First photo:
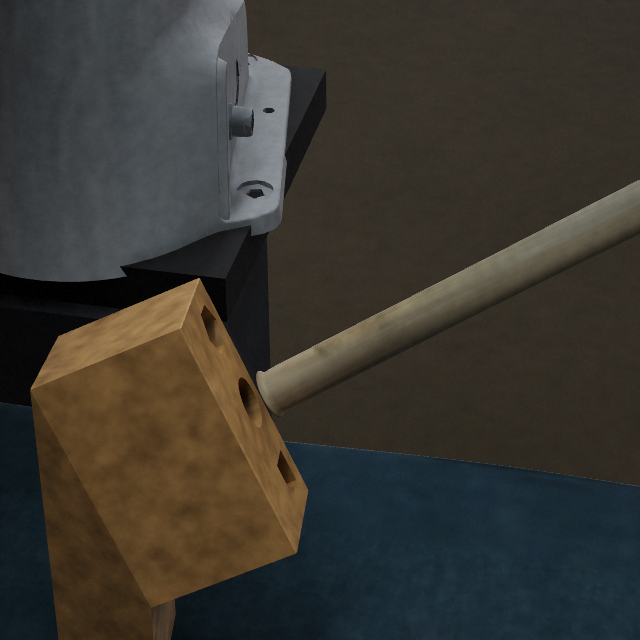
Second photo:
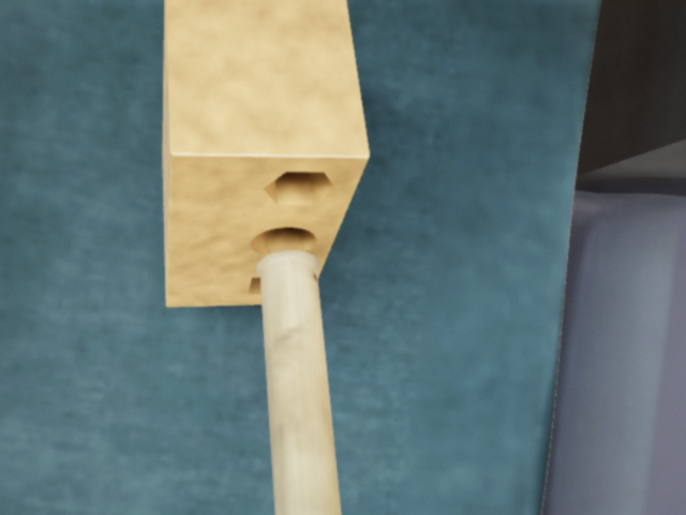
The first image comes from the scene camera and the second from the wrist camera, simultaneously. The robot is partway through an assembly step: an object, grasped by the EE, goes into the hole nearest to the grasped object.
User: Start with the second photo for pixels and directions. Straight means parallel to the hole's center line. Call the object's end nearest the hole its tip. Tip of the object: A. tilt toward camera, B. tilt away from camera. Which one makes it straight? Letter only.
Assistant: A
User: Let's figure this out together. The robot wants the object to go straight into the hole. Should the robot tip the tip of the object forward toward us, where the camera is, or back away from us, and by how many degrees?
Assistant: Forward toward us, 6.1 degrees.
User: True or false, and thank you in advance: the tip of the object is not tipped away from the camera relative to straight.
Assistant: False
